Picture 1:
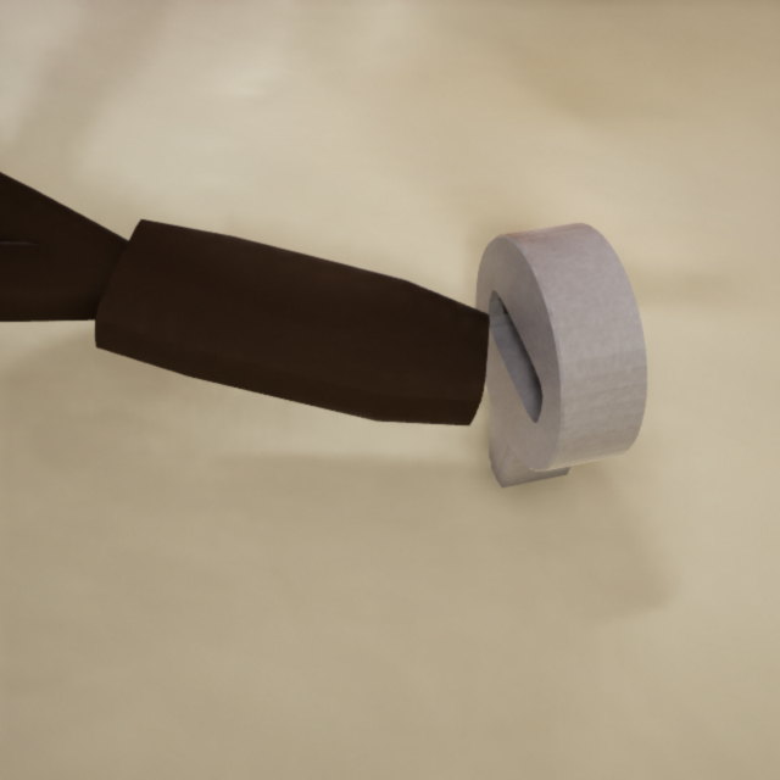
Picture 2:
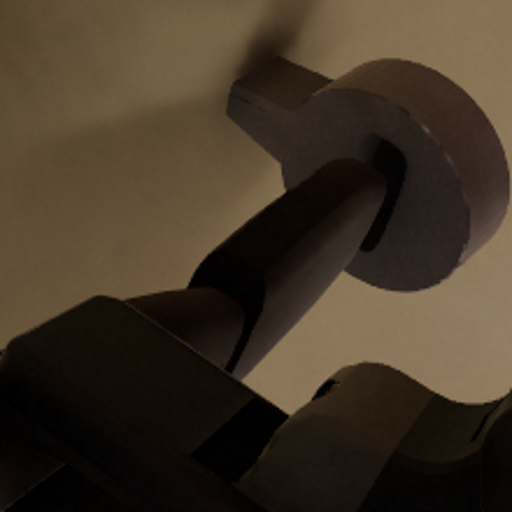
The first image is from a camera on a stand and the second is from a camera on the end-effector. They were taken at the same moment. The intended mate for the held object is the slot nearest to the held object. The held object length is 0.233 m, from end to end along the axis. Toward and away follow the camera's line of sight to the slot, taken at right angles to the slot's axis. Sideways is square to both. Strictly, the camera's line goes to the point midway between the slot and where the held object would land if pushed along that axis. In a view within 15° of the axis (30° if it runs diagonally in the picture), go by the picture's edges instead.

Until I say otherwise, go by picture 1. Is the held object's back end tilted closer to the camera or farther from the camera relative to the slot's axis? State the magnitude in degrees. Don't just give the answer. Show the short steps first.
If it were straight, the held object would be seen about 74° from end-on
It's seen about 79° from end-on
Its back end leans 79 - 74 = 5° farther from the camera, so its leading end points closer to the camera
Answer: farther, 5 degrees
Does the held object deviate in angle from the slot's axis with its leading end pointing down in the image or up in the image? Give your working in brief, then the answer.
Leading end at [480, 368]
50 mm back along its center line: [260, 319]
If it were straight, that would be at [259, 408]
The difference has a component of 87.8 px up in the image
At about 4.62 px/mm, that's 87.8 / 4.62 = 19.0 mm
Its back end leans asin(19.0 / 50) = 22° that way, so its leading end points down in the image
Answer: down
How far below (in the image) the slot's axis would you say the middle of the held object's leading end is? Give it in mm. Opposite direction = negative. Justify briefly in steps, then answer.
Leading end at [480, 368], slot at [513, 354]
Gap along the axis ≈ 8.4 mm
Pushed straight in, it lands at [516, 362]
Its miss has a component of 7.8 px down in the image
Scale that way ≈ 4.42 px/mm
Offset = 7.8 / 4.42 = 1.8 mm
Answer: 1.8
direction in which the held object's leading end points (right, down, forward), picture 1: [0.97, 0.21, 0.10]
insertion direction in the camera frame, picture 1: [0.97, -0.17, 0.18]
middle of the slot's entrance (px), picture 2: [368, 194]
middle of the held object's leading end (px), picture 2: [343, 214]
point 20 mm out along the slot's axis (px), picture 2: [318, 233]
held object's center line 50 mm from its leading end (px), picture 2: [266, 287]
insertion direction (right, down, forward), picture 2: [0.65, -0.46, 0.61]
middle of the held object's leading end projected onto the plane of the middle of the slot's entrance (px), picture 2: [364, 198]
